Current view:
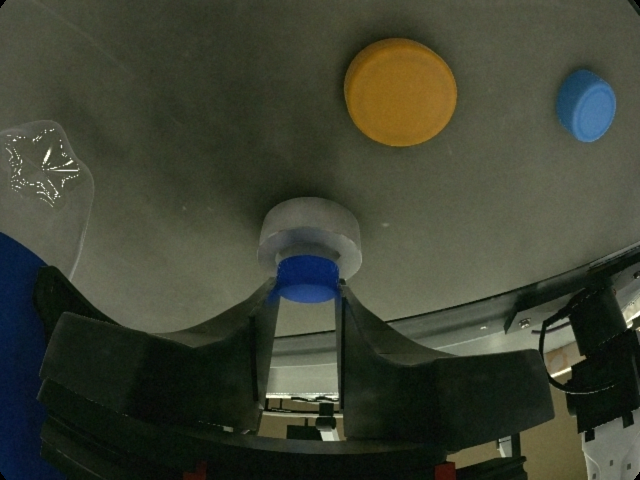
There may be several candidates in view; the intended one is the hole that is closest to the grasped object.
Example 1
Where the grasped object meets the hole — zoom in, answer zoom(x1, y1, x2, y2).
zoom(260, 190, 380, 310)
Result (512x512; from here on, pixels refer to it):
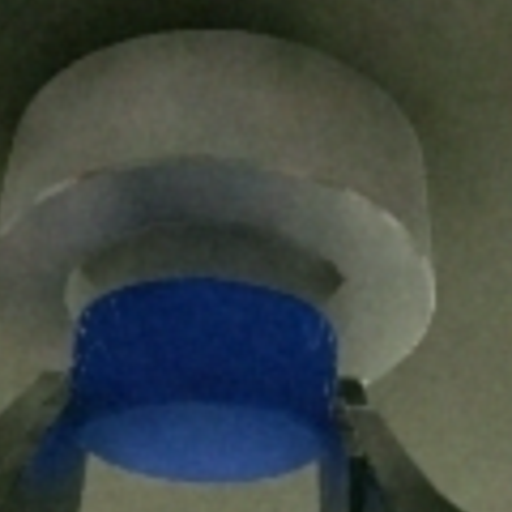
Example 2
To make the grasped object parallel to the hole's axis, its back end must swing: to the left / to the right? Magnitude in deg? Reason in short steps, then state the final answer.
Leading end at (205, 339)
10 mm back along its center line: (201, 418)
If it were straight, that would be at (201, 413)
The difference has a component of 0.6 px to the right
At about 8.78 px/mm, that's 0.6 / 8.78 = 0.1 mm
Its back end leans asin(0.1 / 10) = 1° that way, so its leading end points to the left
Answer: Left, 1°
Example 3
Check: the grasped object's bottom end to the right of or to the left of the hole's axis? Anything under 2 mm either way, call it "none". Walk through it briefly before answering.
Leading end at (205, 339), hole at (209, 309)
Gap along the axis ≈ 4.6 mm
Pushed straight in, it lands at (207, 307)
Its miss has a component of 1.4 px to the left
Scale that way ≈ 8.29 px/mm
Offset = 1.4 / 8.29 = 0.2 mm
Answer: none
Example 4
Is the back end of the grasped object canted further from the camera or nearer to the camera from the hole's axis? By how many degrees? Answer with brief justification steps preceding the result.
If it were straight, the grasped object would be seen about 57° from end-on
It's seen about 65° from end-on
Its back end leans 65 - 57 = 8° further from the camera, so its leading end points nearer to the camera
Answer: Further, 8°
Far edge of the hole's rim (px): (204, 383)
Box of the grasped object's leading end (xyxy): [74, 278, 337, 390]
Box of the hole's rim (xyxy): [66, 219, 353, 383]
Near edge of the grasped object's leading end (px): (209, 278)
